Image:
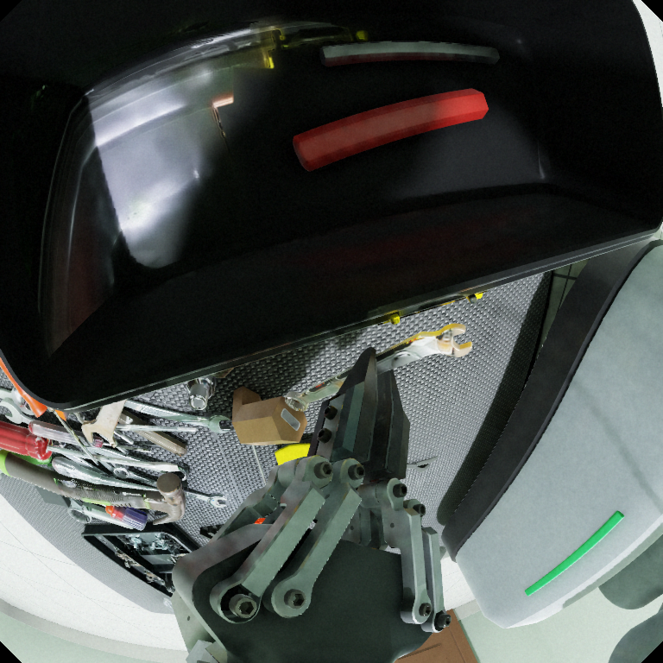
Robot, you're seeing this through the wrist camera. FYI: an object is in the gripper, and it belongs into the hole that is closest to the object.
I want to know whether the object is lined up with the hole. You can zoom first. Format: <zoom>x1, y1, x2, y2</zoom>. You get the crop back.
<zoom>210, 330, 350, 470</zoom>
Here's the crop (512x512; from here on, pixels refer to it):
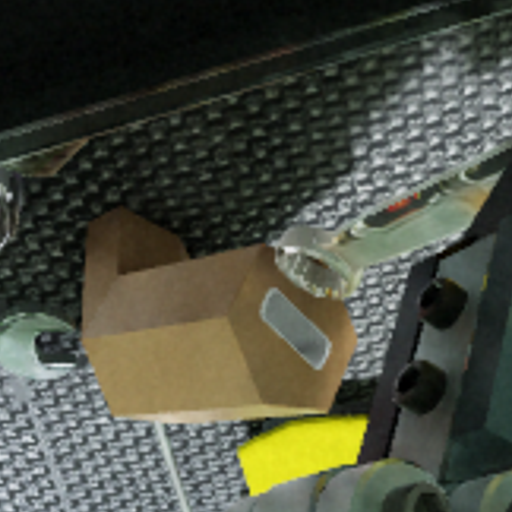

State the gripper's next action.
Tilt the object's tail end 5 degrees toward the bottom of the picture and 13 degrees further from the camera, pivoting on its leading end. Shift the object 10.3 mm toward the bottom of the picture. Then slide it straight in.

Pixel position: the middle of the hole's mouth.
[296, 329]

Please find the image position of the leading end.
[296, 271]

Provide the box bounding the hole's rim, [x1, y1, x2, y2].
[263, 291, 327, 365]

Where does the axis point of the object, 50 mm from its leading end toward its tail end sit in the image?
[469, 203]

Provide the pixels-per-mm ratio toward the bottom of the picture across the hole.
5.5

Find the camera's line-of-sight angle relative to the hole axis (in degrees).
45 degrees

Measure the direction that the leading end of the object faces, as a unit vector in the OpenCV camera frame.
[-0.61, 0.38, 0.70]

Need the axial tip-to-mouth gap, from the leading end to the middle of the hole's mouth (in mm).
2.8 mm

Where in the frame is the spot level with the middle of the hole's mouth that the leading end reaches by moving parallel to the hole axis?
[285, 274]
